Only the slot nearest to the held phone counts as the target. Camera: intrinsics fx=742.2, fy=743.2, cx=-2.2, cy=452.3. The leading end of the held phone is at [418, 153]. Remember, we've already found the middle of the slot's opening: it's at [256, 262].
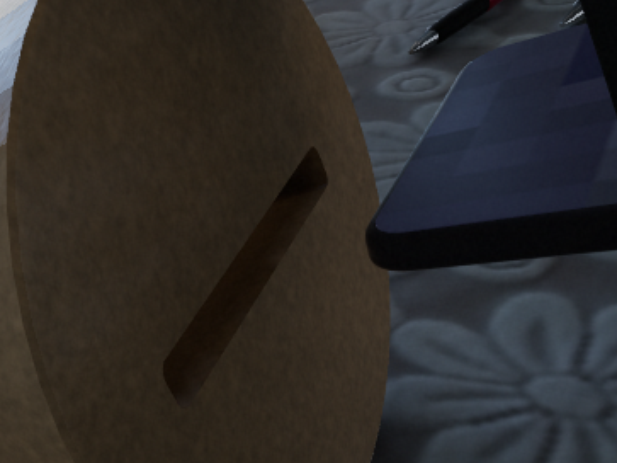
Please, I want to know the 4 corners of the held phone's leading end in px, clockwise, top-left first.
[462, 61], [466, 90], [362, 268], [355, 235]
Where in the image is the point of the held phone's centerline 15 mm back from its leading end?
[509, 135]
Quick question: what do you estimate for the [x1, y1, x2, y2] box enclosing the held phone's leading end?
[355, 61, 466, 268]
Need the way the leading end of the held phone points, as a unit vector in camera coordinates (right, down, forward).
[-0.69, -0.07, 0.72]
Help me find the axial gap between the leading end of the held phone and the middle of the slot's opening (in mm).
23.5
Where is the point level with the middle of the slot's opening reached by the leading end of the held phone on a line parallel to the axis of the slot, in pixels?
[301, 188]
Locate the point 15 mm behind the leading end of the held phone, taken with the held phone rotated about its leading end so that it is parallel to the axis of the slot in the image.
[508, 126]
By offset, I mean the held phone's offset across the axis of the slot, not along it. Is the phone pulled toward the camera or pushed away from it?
pushed
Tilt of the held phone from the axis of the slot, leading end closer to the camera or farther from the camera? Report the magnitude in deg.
1° closer
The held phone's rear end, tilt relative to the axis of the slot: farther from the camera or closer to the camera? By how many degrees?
1° farther
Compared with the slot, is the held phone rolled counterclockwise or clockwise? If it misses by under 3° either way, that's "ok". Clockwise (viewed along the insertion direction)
ok
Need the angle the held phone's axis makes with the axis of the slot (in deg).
6
